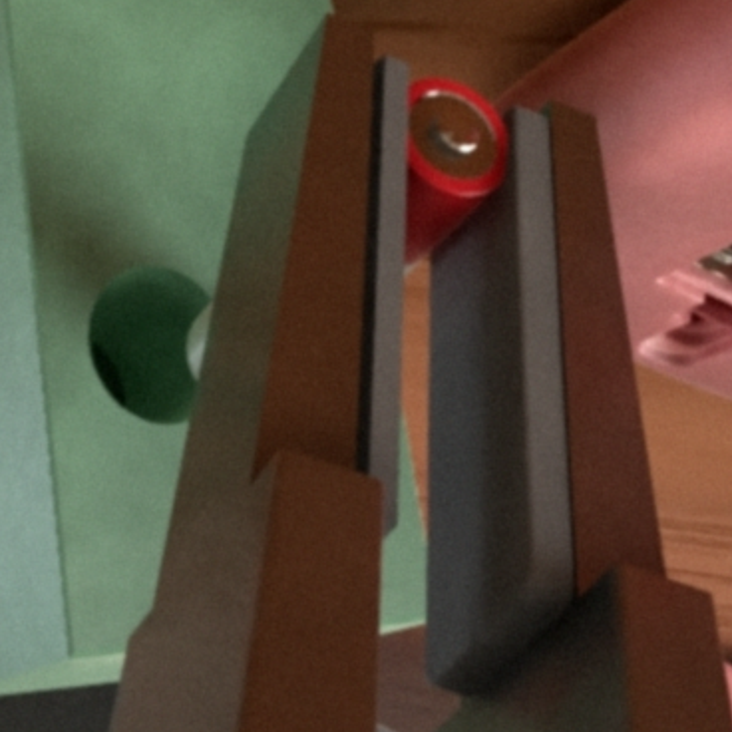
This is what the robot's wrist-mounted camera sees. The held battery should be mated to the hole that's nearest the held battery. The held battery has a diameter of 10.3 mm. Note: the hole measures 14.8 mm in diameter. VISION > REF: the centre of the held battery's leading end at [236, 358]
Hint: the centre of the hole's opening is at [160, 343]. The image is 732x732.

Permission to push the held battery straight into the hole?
No. Tilt the held battery's rear end 10 degrees toward the bottom of the picture, pivoting on its leading end. Shift the held battery 4 mm toward the top of the picture and 4 mm to the near side. Then slide it straight in.
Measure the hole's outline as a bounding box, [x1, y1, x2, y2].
[88, 265, 230, 424]
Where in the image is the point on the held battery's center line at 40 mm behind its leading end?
[433, 155]
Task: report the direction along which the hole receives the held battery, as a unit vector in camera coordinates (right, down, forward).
[-0.48, 0.43, 0.77]
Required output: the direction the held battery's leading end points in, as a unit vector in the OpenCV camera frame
[-0.37, 0.57, 0.73]
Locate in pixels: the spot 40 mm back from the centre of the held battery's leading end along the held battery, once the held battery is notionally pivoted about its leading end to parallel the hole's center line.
[490, 230]
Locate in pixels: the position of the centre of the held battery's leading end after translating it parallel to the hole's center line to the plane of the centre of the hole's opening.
[218, 367]
